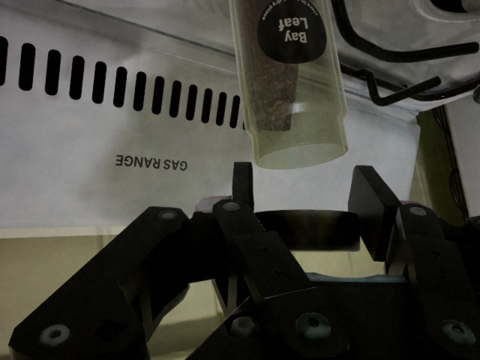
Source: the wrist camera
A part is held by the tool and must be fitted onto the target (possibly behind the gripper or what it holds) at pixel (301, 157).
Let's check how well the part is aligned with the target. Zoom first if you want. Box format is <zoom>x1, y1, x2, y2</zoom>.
<zoom>180, 60, 400, 280</zoom>
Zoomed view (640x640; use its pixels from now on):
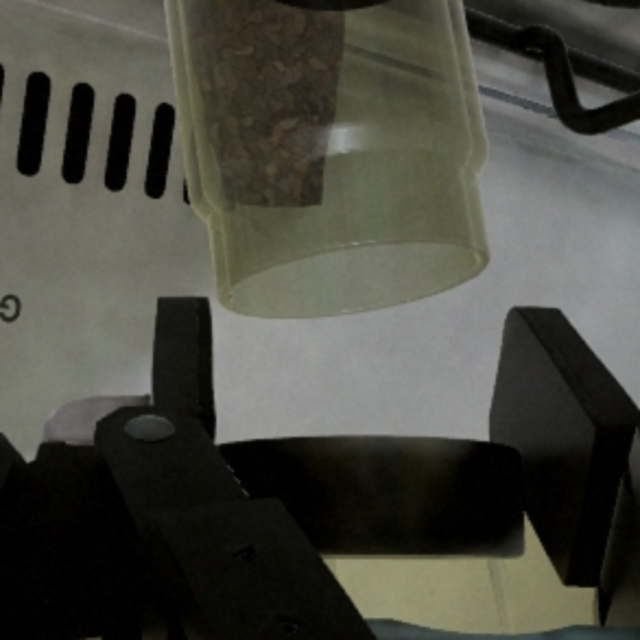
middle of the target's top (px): (353, 284)
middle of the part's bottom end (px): (354, 452)
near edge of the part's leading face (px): (350, 434)
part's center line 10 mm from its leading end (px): (355, 526)
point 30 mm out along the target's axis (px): (385, 500)
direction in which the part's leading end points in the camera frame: [0.01, -0.98, 0.18]
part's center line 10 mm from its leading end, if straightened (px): (365, 526)
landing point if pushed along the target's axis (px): (330, 289)
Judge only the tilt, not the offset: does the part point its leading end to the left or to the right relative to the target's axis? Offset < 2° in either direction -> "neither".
right
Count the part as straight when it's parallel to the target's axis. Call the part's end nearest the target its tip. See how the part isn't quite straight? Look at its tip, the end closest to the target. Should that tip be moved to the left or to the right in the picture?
Left
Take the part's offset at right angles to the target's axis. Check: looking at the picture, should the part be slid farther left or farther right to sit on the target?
Farther right
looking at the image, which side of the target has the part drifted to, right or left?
left
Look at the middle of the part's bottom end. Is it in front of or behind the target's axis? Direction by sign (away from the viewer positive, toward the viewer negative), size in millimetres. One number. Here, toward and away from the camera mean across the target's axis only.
+0.3
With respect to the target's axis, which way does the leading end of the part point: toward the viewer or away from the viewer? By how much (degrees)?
0°
